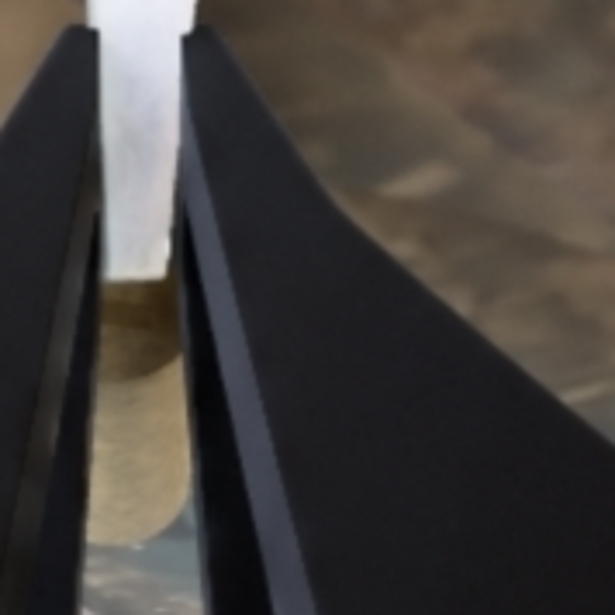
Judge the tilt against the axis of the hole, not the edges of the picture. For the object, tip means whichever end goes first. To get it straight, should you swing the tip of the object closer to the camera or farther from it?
farther

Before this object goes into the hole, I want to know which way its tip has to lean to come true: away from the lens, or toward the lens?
Away from the lens

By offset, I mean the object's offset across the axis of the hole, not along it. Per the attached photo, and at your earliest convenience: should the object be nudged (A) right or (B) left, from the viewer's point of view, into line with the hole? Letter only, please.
B

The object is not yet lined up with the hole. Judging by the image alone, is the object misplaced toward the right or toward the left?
Toward the right

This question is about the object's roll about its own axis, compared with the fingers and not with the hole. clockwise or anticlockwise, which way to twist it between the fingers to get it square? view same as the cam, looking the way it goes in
anticlockwise

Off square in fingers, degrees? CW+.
+9°
